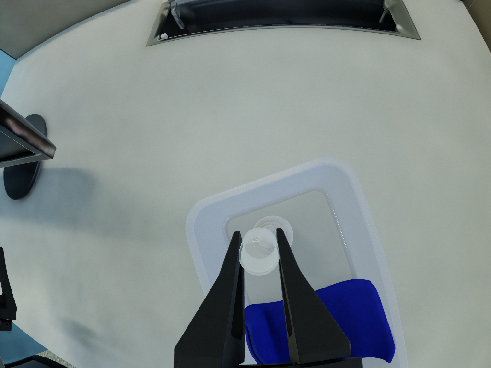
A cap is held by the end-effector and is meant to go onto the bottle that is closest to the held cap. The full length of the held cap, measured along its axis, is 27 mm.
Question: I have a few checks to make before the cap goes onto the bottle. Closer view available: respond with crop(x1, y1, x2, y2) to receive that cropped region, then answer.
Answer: crop(210, 190, 310, 290)
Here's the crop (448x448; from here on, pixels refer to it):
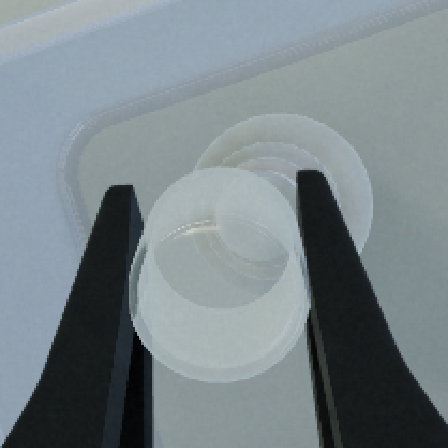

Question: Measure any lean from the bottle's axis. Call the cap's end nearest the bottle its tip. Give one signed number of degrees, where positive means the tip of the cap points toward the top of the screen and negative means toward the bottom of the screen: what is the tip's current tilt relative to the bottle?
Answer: 11

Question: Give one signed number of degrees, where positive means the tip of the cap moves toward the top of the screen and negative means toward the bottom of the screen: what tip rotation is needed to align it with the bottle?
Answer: -11

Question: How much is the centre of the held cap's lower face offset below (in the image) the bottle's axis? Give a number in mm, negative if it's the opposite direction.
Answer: 3.1

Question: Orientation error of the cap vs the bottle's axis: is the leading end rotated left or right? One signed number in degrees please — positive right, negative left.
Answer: -6

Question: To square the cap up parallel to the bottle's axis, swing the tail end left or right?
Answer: left
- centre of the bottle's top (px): (259, 216)
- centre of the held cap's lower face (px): (222, 242)
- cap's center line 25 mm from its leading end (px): (219, 295)
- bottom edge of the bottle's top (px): (259, 261)
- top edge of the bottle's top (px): (259, 170)
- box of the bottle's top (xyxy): [214, 170, 305, 261]
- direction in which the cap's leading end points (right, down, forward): [0.07, -0.01, 1.00]

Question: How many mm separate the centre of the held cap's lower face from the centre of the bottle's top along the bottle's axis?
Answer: Can't tell exactly from nearly end-on: about 3 to 20 mm. A side view would settle it.
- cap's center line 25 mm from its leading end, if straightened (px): (197, 255)
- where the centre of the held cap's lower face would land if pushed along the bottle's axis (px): (231, 237)
